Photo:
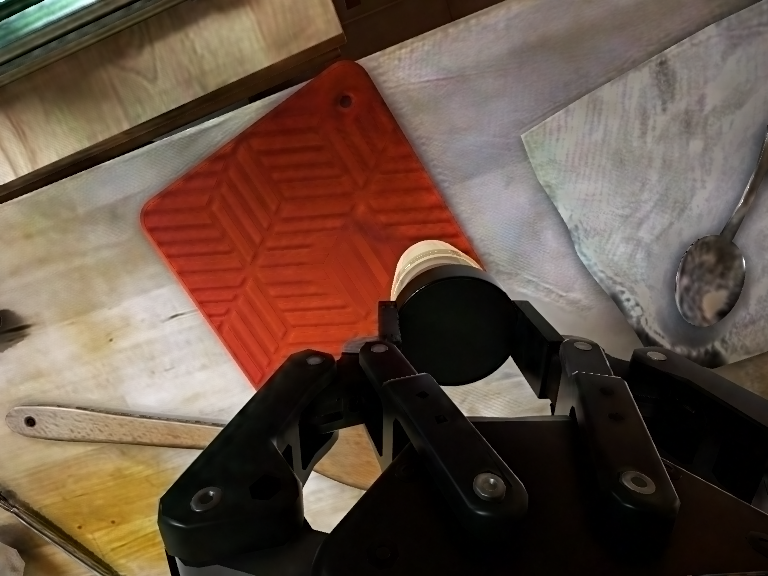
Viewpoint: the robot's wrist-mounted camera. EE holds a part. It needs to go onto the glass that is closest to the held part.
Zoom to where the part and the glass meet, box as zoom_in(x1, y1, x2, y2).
zoom_in(330, 210, 540, 420)
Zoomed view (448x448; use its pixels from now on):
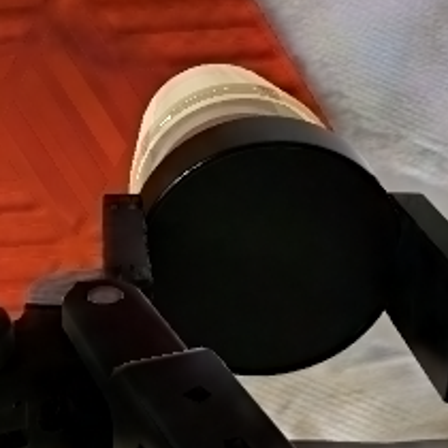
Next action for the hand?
Swing the part's back end 5° left and 15° up in the image, pivoting on its leading end. Move the part 0.2 cm left and 0.3 cm up in the image. Then slide it straight on.
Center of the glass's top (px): [243, 207]
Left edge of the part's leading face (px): [128, 238]
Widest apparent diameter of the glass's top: 223 px
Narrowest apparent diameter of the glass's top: 212 px
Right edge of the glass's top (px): [356, 209]
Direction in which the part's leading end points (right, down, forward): [-0.03, -0.41, 0.91]
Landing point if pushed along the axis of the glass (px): [252, 223]
